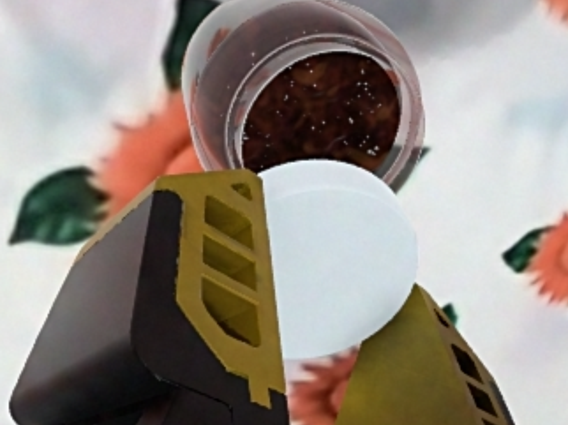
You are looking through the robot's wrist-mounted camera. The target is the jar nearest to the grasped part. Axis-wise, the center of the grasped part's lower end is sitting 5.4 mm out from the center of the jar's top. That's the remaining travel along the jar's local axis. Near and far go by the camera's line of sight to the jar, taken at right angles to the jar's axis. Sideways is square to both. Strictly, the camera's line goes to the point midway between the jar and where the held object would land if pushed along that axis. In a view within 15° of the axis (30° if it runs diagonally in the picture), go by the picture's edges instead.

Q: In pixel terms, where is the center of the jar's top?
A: [334, 142]
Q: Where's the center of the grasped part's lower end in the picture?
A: [305, 255]
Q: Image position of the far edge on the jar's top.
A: [376, 214]
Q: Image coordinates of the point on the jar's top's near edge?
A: [282, 59]
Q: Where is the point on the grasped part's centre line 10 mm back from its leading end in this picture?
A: [313, 279]
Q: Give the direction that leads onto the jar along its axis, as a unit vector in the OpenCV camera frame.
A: [-0.28, -0.56, 0.78]
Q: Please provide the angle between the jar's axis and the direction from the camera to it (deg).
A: 29°
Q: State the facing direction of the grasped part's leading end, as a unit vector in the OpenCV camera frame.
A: [-0.20, -0.63, 0.75]
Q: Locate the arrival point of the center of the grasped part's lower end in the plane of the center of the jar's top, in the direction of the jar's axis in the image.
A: [300, 245]
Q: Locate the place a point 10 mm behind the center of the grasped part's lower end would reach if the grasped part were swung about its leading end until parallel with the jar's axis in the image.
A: [316, 277]
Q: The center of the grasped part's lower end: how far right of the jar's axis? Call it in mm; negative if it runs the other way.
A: -22.2
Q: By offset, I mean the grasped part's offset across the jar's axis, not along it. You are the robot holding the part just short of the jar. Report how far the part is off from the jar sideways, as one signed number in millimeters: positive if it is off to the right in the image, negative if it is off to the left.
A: -22.2 mm
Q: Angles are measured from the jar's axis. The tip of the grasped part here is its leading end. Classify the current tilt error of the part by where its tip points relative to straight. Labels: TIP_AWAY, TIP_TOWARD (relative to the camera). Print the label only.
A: TIP_TOWARD
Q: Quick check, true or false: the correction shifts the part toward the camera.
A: True
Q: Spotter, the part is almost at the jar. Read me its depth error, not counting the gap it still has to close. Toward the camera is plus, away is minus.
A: -20.4 mm
